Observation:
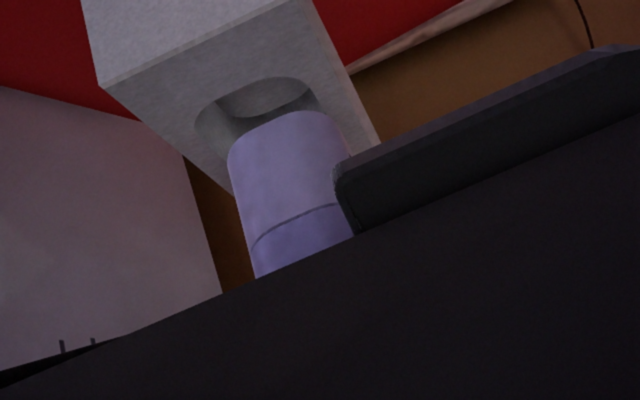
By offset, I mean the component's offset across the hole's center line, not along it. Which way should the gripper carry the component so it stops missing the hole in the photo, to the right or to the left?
It should carry it to the left.

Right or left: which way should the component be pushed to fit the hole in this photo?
It should be pushed to the left.

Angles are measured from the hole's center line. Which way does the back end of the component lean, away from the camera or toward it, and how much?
Toward the camera, 10.2 degrees.

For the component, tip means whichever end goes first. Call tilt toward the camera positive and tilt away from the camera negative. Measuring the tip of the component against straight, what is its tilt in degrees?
-10.2°

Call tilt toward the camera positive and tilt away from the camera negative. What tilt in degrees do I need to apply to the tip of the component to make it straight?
+10.2°
